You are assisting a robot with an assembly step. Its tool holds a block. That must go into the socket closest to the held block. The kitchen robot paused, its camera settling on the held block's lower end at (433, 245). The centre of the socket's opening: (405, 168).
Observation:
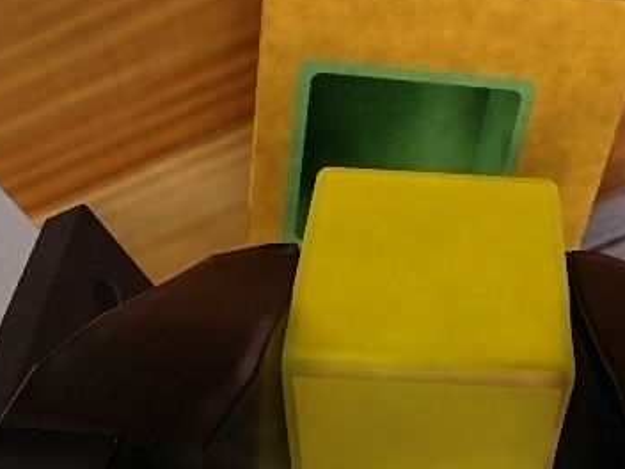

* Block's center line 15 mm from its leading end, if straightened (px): (448, 323)
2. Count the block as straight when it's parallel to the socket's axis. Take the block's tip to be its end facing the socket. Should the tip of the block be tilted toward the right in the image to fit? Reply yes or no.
no
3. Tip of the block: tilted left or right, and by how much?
Right by 10°
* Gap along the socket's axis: 22.2 mm
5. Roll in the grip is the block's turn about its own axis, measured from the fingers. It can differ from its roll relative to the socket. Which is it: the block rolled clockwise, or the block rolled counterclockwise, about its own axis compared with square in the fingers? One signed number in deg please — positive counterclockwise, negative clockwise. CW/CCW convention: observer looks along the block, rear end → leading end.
1
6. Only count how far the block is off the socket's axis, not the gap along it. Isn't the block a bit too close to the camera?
Yes
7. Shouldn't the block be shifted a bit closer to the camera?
No
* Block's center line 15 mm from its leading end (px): (429, 335)
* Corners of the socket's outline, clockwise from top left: (311, 71), (523, 91), (484, 249), (293, 240)
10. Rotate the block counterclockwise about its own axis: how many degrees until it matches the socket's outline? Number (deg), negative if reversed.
-7
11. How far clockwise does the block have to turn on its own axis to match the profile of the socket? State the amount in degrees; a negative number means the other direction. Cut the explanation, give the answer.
7
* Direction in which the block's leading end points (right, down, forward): [0.02, -0.64, 0.77]
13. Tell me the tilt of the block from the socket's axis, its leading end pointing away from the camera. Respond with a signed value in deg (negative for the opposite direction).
-7
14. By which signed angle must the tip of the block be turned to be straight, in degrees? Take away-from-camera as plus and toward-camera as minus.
+7°
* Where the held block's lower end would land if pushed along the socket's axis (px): (417, 155)
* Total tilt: 12°
